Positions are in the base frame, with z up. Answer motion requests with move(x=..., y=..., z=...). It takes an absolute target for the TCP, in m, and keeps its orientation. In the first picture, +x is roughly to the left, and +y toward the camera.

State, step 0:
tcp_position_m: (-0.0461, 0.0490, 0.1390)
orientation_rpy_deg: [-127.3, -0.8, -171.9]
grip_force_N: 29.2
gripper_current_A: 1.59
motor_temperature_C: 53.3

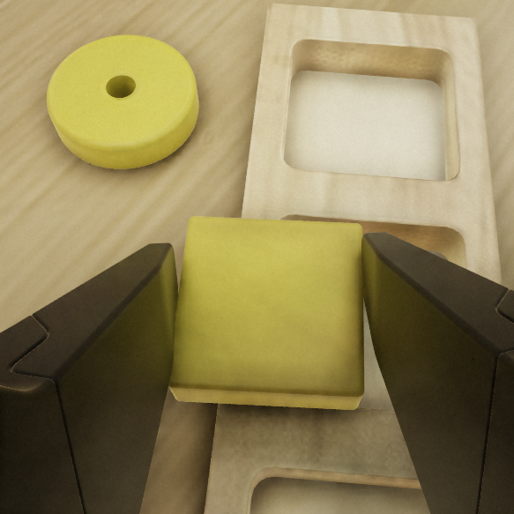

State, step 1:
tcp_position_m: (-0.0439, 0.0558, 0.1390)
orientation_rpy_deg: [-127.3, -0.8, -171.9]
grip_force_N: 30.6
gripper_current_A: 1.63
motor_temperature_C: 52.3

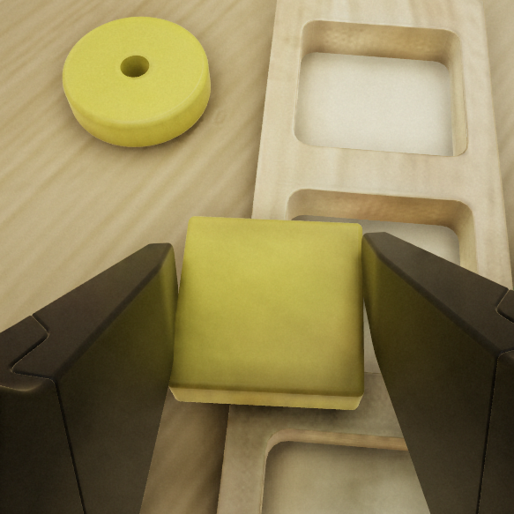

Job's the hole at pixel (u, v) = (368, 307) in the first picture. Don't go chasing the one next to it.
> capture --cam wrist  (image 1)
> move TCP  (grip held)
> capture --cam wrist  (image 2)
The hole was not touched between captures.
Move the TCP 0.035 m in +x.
move(x=-0.0089, y=0.0558, z=0.1390)
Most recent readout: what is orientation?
[-127.3, -0.8, -171.9]
